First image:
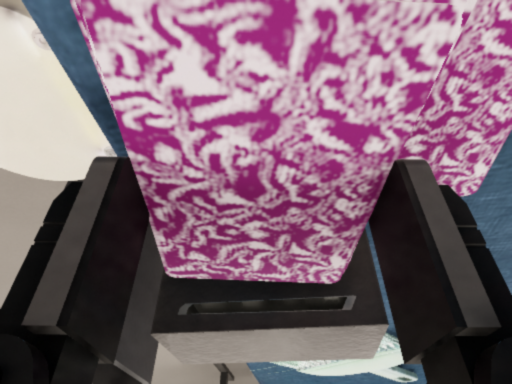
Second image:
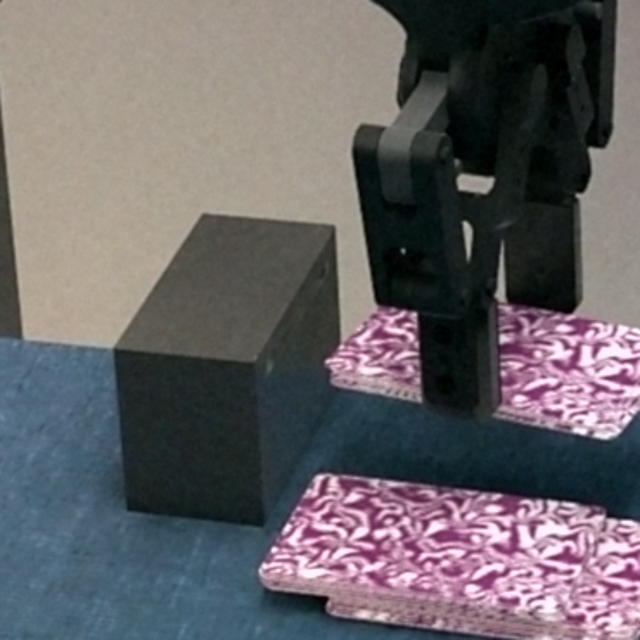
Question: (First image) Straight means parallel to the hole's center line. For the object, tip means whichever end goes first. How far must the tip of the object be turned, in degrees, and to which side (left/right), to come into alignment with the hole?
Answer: 8 degrees, right
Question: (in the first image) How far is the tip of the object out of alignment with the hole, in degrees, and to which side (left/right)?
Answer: 8 degrees, left
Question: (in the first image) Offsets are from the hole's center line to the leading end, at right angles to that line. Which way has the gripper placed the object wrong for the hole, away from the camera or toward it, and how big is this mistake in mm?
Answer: Away from the camera, 3 mm.
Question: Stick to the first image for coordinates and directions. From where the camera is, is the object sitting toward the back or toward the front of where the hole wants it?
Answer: back
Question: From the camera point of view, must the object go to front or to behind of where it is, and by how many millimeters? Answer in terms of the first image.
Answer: To front, 3 mm
